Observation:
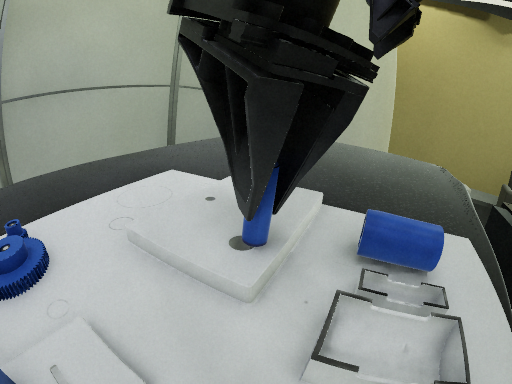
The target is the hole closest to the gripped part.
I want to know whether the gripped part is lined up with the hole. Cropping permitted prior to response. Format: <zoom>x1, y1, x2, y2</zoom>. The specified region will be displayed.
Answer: <zoom>190, 180, 290, 280</zoom>
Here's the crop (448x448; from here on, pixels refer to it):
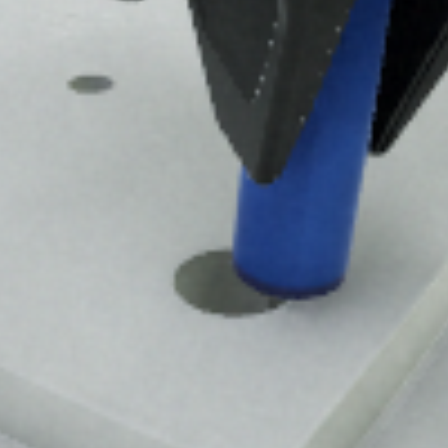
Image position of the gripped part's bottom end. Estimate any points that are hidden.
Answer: (289, 266)
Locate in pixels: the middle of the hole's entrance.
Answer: (234, 280)
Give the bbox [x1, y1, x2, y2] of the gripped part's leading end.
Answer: [231, 233, 347, 302]
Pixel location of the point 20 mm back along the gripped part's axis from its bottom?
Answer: (305, 140)
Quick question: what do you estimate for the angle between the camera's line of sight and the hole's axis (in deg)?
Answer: 56°
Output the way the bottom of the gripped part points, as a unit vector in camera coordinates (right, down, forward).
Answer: [-0.10, 0.90, 0.42]
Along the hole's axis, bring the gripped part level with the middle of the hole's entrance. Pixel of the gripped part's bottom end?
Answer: (288, 278)
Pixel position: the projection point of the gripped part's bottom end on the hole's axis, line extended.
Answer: (234, 268)
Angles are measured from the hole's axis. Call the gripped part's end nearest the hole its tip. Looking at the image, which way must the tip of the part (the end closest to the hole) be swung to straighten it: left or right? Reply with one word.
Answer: right
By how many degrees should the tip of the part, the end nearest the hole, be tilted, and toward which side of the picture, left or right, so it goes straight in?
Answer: 3° to the right
